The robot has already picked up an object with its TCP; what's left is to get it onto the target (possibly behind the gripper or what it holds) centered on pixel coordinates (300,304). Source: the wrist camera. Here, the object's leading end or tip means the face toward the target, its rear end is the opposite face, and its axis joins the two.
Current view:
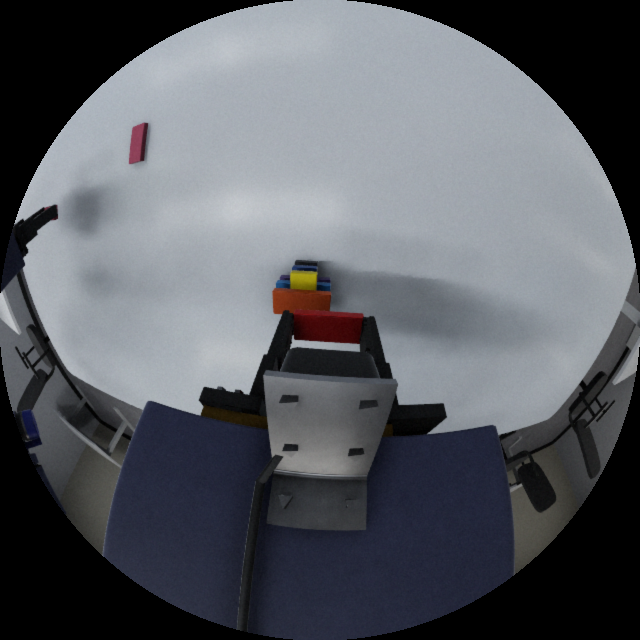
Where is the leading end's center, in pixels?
x=328, y=324

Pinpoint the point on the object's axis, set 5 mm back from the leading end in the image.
x=328, y=328

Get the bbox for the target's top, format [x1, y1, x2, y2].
[271, 290, 331, 318]

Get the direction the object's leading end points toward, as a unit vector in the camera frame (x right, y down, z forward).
[0.06, -0.51, 0.86]

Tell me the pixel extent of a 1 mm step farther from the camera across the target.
1.2

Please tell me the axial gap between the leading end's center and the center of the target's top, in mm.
24 mm

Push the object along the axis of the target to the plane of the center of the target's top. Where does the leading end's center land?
x=328, y=306

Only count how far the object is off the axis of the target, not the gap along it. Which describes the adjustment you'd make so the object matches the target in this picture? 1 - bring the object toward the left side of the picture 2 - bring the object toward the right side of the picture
1

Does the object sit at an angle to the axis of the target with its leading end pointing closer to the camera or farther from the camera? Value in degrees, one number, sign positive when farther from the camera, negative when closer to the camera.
1

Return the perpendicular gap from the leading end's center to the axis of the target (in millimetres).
21 mm
